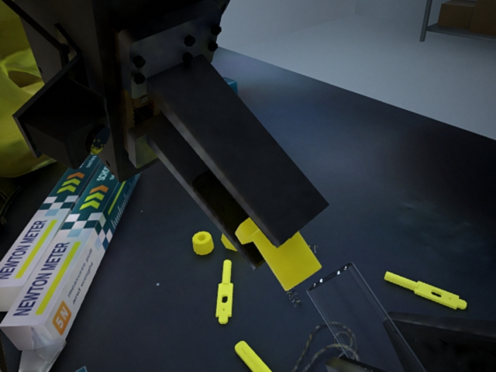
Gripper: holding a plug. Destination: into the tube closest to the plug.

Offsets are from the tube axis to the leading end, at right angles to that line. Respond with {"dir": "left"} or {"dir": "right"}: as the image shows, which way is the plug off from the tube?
{"dir": "left"}

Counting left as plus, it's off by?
8 mm

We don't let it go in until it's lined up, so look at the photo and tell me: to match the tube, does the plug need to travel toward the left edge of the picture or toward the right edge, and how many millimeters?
Toward the right edge, 8 mm
